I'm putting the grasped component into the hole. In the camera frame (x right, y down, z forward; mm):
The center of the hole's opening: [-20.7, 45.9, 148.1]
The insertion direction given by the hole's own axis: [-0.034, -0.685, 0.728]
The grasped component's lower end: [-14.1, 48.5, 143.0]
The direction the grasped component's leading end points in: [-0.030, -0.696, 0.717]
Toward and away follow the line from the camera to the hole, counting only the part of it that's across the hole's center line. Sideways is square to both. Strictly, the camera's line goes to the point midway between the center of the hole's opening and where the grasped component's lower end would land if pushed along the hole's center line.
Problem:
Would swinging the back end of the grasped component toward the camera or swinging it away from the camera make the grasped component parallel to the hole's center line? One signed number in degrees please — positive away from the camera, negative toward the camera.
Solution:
-1

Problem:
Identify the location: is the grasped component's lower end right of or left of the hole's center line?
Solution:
Right

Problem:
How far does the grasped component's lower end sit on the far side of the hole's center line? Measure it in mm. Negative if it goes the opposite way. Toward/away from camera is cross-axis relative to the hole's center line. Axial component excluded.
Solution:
-2.3
